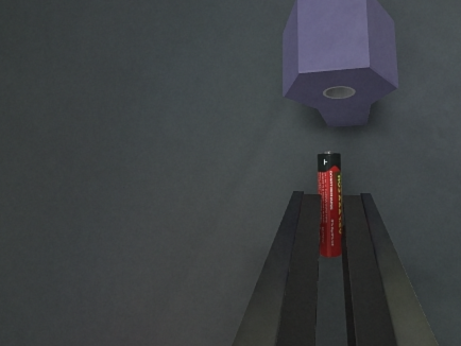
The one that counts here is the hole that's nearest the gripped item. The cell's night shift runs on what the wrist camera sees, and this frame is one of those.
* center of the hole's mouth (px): x=339, y=92
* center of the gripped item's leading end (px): x=328, y=151
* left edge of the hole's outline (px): x=325, y=93
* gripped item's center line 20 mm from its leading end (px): x=329, y=197
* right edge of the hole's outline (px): x=352, y=92
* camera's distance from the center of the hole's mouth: 11.1 cm
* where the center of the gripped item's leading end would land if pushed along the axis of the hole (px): x=327, y=98
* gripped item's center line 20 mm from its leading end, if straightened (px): x=330, y=198
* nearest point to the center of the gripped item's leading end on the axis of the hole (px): x=341, y=148
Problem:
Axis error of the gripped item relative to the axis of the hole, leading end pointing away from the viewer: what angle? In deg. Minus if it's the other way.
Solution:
-10
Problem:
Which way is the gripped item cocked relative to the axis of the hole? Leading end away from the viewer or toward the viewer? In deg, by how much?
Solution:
toward, 10°
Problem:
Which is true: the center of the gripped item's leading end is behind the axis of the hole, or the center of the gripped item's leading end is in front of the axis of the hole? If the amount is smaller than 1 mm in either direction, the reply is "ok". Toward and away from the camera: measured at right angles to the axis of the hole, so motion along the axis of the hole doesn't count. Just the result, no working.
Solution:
behind
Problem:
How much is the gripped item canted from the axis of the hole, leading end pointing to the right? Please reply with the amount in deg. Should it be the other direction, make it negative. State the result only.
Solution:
1
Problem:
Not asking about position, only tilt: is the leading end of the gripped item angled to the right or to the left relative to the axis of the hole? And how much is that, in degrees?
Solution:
right, 1°
